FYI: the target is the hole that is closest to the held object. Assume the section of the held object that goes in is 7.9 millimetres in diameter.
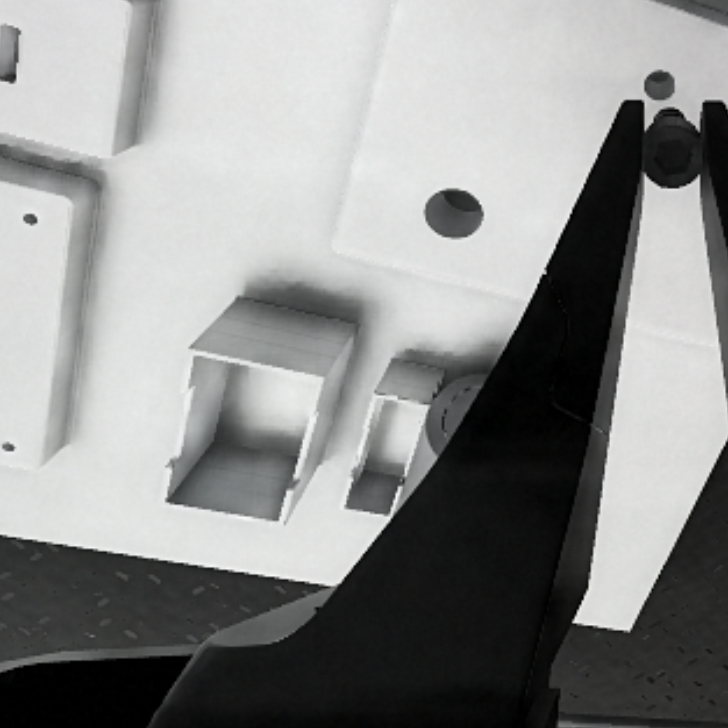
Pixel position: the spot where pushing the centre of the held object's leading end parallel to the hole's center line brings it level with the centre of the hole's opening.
[666, 84]

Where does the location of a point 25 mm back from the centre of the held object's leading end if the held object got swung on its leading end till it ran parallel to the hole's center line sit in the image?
[674, 178]

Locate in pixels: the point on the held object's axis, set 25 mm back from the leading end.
[672, 152]

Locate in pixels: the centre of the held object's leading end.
[669, 123]

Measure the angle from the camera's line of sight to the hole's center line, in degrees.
22 degrees

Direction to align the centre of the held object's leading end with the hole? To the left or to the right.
left

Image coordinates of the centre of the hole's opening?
[660, 85]

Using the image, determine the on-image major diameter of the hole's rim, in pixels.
32 px

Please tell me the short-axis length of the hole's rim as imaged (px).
29 px

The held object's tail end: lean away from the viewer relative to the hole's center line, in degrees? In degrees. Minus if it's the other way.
-13

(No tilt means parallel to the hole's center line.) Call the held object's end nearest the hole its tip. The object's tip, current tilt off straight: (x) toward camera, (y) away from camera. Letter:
y
